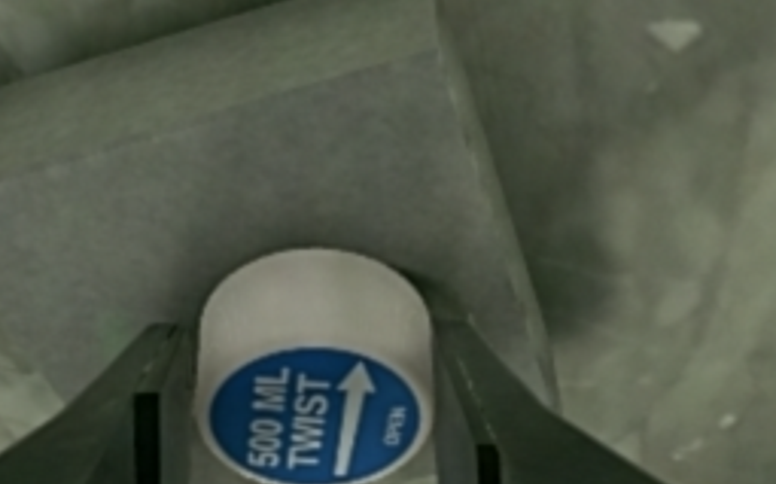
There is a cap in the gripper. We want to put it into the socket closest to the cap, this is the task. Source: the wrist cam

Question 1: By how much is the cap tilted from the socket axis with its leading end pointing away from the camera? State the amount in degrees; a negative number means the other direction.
0

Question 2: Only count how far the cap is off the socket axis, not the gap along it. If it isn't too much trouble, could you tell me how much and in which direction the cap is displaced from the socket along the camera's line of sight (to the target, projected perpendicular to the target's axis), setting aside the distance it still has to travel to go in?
5 mm toward the camera

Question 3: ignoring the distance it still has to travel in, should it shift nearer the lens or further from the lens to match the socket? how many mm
further from the lens, 5 mm
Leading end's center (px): [316, 334]
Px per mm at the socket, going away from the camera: 5.1
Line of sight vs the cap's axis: 45 degrees
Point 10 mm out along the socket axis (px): [363, 404]
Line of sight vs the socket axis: 46 degrees
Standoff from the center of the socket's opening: 3 mm
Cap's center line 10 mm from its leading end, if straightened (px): [314, 392]
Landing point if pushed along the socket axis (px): [316, 320]
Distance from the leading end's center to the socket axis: 8 mm
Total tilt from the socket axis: 1 degree
